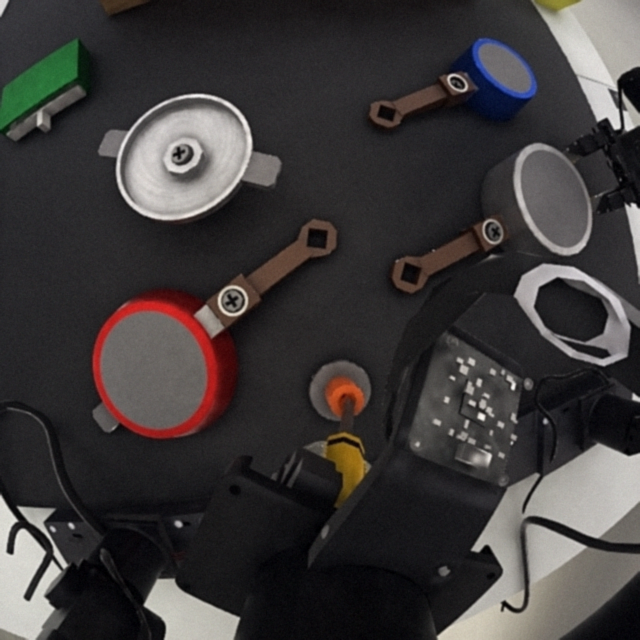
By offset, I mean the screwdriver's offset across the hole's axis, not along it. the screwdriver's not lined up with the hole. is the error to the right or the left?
to the right

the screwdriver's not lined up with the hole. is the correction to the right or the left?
to the left

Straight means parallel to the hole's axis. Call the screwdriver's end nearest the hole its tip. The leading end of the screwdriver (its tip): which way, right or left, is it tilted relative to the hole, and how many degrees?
Right, 13°

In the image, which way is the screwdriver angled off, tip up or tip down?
Tip up

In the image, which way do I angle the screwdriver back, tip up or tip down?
Tip down

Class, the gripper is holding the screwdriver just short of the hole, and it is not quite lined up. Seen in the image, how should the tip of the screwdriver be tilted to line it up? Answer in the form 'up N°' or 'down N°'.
down 11°
